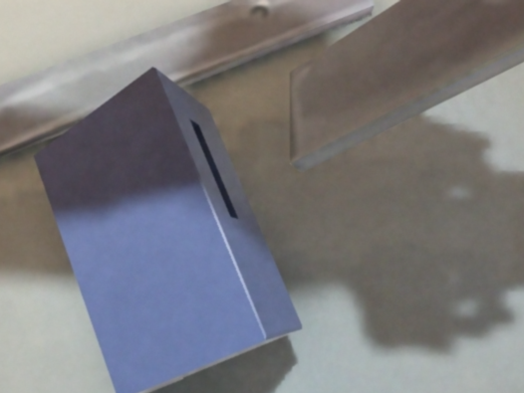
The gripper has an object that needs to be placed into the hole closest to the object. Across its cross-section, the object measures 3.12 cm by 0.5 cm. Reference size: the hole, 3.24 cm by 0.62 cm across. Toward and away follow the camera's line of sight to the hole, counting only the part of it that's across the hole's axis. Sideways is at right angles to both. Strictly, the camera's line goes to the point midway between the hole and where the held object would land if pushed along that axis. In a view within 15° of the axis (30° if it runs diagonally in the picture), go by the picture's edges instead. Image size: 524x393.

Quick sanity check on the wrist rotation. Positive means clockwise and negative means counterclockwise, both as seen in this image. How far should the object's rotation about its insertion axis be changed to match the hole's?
-24°
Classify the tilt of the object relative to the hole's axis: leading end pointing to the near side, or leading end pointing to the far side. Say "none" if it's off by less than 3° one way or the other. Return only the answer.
far side
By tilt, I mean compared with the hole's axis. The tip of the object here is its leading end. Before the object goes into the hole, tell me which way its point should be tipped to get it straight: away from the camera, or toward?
Toward
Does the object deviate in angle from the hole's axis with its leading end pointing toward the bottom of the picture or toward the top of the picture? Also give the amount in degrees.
1° up
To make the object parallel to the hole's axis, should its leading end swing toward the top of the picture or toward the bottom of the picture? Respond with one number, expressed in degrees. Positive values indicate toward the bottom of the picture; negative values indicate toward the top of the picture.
1
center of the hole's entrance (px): [213, 168]
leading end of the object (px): [292, 122]
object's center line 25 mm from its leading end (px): [380, 72]
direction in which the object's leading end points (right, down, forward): [-0.73, 0.26, 0.63]
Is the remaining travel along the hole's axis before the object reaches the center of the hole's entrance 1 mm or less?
no
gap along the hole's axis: 25.6 mm
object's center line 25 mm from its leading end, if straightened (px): [381, 69]
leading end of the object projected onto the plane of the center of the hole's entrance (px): [214, 169]
